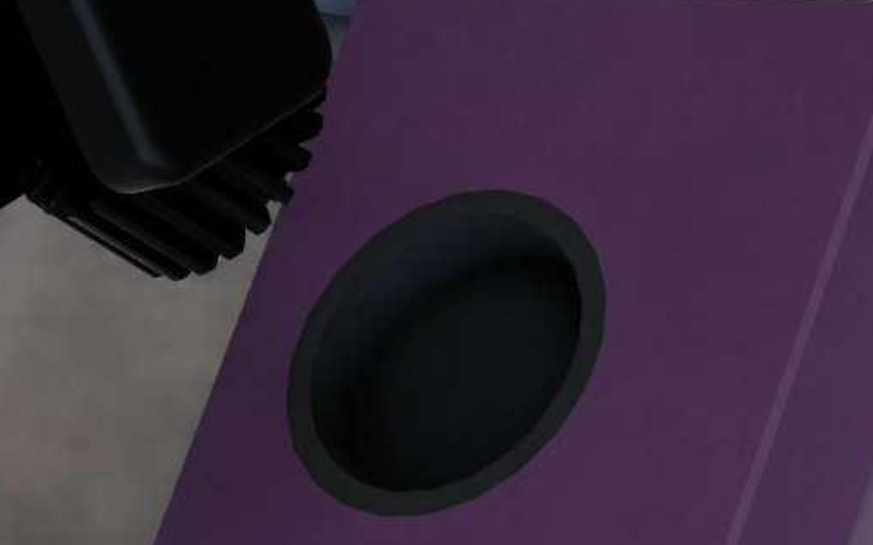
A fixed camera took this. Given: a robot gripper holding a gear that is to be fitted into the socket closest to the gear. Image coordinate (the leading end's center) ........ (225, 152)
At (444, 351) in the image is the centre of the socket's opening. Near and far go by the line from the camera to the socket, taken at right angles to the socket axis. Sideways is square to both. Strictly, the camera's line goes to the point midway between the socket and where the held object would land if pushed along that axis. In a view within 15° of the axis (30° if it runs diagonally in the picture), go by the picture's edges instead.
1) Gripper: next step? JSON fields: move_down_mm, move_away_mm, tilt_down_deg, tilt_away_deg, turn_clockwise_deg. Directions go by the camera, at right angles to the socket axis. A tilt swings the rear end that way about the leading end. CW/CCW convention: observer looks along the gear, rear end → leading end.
{"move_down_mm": -0.1, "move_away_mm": 0.2, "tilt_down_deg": -8, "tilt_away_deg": -10, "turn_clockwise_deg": 0}

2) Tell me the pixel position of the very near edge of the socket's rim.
(530, 430)

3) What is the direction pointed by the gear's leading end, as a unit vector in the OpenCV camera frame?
[0.64, 0.40, 0.65]

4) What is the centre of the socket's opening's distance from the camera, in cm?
49.1 cm

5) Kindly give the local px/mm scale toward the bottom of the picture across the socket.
12.7

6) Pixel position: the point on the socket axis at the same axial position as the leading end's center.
(225, 150)

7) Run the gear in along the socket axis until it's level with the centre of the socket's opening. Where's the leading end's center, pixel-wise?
(444, 353)
